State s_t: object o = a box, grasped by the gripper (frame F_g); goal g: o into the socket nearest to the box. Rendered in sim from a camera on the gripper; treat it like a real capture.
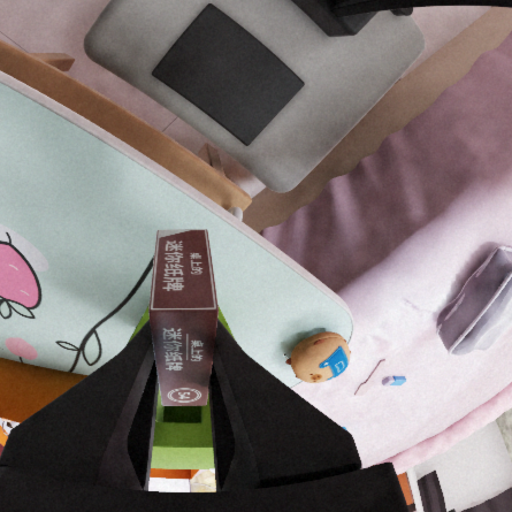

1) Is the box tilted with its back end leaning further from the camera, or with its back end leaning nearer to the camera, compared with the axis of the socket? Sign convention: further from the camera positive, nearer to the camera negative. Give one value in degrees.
-1
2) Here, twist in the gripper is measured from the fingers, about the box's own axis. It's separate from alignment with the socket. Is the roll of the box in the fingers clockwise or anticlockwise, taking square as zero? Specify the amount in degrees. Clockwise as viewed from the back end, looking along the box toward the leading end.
1° anticlockwise
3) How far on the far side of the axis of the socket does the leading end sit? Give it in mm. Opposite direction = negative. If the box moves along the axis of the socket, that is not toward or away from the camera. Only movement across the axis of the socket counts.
-5
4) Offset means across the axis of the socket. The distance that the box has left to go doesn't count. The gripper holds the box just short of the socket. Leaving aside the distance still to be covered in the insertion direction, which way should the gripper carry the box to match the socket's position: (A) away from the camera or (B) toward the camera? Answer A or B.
A
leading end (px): (183, 366)
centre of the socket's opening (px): (180, 384)
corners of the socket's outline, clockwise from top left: (161, 351), (201, 351), (203, 422), (155, 422)
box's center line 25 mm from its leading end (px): (183, 334)
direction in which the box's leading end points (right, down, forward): [0.01, 0.79, 0.61]
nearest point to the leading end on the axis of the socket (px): (178, 358)
